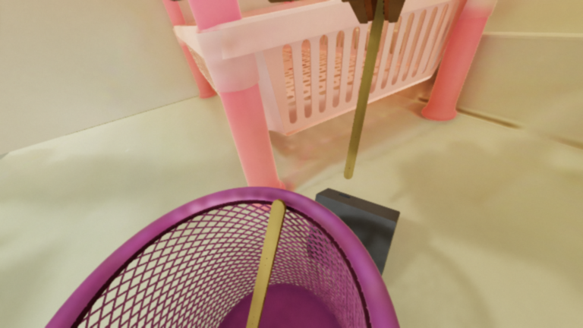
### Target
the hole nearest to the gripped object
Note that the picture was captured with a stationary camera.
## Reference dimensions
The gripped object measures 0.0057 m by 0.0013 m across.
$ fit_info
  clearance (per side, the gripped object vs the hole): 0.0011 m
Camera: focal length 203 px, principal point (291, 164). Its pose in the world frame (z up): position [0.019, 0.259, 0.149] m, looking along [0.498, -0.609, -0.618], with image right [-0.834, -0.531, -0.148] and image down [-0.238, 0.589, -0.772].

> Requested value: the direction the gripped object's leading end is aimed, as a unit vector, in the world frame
[0.01, 0.40, -0.92]

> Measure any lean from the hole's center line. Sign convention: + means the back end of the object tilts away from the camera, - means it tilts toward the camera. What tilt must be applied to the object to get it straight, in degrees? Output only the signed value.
+7.5

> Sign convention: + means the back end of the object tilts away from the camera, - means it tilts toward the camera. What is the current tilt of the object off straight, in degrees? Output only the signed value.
-7.5
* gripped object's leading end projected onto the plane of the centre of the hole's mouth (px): (343, 195)

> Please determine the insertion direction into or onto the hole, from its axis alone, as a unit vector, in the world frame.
[0.00, 0.51, -0.86]
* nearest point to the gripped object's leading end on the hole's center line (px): (348, 179)

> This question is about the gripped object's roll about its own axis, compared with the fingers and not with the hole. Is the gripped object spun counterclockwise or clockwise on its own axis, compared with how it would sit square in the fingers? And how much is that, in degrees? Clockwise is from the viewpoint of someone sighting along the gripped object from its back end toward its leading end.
Can't tell exactly from this view: somewhere between 16.0° clockwise and 37.0° counterclockwise. I'd look again from closer, or from another side.

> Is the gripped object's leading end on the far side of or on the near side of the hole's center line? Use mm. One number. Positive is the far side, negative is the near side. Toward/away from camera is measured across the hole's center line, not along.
0.2
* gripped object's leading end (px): (347, 178)

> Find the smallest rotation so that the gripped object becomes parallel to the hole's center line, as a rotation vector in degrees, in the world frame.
[8, 1, 0]
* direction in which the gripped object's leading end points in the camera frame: [-0.09, 0.94, 0.33]

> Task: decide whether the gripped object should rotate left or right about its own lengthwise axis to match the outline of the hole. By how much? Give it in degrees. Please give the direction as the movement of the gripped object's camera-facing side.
Unclear from this view: somewhere between 58.0° left and 5.0° left. A closer look or another angle would help.
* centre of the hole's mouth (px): (344, 195)

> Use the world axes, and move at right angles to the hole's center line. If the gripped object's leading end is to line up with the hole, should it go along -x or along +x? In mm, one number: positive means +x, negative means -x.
-0.6
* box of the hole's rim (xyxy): [338, 193, 350, 198]

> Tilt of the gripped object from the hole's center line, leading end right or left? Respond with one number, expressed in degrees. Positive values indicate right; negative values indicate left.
1.0
